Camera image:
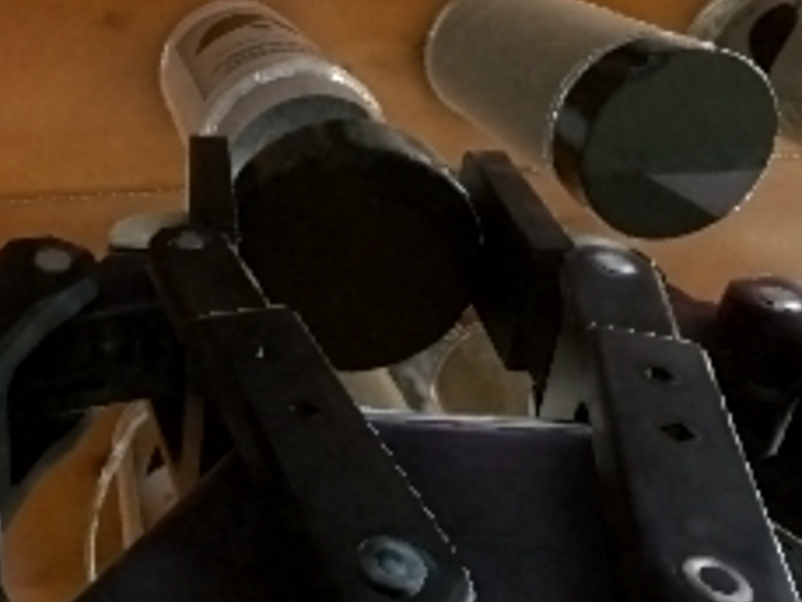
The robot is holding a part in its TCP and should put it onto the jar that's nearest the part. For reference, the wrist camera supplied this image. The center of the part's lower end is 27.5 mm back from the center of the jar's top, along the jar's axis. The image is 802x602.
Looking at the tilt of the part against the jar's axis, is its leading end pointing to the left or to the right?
Right
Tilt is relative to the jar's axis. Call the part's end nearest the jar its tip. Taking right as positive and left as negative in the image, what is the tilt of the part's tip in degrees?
8°
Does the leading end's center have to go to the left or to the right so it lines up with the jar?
Right
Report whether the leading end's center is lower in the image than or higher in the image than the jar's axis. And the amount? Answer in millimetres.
Higher, 1.6 mm
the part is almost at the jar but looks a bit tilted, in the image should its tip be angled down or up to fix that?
its tip should be angled down.
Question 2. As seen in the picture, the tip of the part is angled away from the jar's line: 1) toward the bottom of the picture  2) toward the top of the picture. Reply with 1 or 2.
2
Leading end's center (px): (340, 231)
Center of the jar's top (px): (309, 180)
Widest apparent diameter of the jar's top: 194 px
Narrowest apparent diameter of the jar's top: 170 px
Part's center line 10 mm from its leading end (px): (349, 260)
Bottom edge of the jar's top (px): (303, 266)
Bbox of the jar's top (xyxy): [214, 88, 403, 266]
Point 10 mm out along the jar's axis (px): (323, 200)
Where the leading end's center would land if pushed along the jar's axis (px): (300, 174)
